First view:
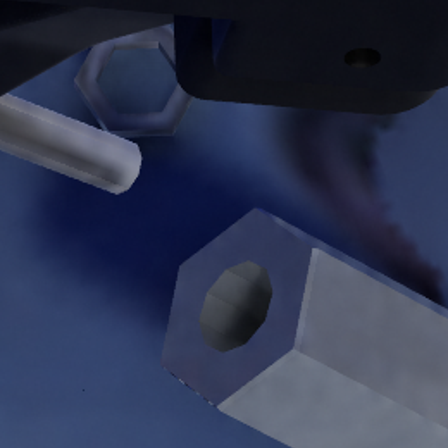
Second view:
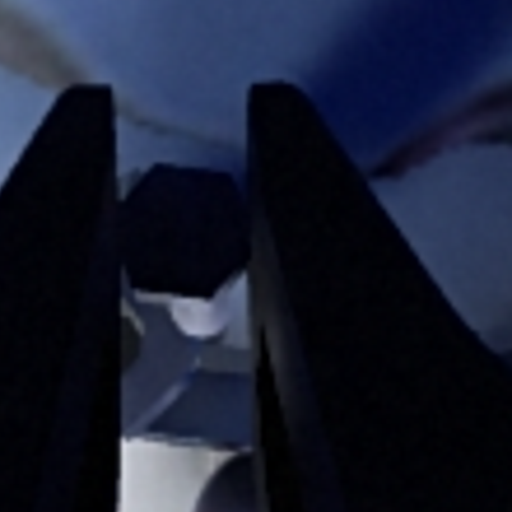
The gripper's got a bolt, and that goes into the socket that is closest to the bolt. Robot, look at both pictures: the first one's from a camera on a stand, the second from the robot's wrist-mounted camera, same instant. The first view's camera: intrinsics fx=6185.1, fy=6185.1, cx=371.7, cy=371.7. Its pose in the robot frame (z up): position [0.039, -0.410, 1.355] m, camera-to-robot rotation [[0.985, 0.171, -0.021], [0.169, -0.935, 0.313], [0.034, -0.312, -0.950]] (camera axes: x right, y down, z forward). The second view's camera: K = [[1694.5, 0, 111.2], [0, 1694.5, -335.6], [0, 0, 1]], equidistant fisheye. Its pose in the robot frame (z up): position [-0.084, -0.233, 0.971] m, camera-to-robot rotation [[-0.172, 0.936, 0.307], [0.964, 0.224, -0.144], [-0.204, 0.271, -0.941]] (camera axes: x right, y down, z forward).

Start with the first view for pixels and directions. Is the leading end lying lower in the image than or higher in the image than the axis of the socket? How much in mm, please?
Higher, 6 mm
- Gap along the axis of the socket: 13 mm
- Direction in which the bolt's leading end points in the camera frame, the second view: [0.09, 0.52, 0.85]
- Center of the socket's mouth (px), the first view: [235, 306]

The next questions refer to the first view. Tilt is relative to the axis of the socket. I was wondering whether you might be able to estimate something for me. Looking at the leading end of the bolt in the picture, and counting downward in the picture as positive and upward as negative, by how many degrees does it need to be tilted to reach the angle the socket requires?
+6°

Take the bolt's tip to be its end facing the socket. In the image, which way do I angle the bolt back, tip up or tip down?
Tip down
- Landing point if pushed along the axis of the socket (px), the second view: [198, 321]
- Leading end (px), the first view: [122, 167]
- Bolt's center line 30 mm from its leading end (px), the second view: [182, 234]
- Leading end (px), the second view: [201, 309]
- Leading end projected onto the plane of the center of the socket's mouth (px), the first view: [222, 220]
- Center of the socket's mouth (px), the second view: [96, 336]

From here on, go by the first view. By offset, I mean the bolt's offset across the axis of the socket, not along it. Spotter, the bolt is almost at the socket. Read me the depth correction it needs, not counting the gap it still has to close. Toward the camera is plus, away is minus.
+7 mm

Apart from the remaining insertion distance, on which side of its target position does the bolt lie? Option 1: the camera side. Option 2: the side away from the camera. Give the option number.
2
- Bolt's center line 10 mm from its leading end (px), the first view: [34, 133]
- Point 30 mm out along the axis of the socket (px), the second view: [80, 307]
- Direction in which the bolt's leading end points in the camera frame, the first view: [0.71, 0.26, 0.65]

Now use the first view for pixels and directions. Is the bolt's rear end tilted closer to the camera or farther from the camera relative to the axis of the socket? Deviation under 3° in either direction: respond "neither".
neither

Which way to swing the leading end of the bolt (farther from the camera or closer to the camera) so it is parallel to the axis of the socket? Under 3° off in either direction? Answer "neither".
neither
